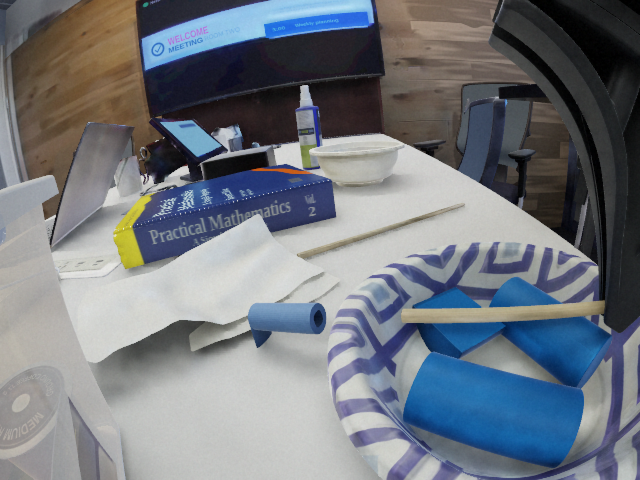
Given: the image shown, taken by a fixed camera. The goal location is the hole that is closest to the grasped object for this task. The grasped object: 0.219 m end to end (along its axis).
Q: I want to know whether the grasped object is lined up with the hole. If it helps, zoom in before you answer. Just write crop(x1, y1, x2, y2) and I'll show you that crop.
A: crop(240, 190, 440, 390)
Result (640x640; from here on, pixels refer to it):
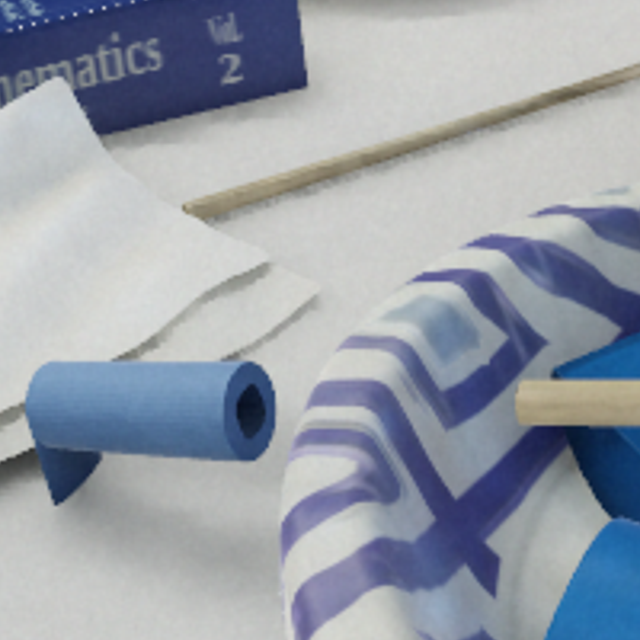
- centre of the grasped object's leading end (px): [519, 402]
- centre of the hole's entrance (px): [250, 411]
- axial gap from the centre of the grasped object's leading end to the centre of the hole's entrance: 39.6 mm
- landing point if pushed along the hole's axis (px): [259, 403]

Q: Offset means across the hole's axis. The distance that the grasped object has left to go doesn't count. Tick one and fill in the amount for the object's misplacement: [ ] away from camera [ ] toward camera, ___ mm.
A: Away from camera, 2.2 mm

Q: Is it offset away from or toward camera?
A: Away

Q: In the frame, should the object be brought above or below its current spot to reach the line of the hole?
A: Below

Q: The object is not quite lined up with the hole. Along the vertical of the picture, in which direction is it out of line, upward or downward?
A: Upward
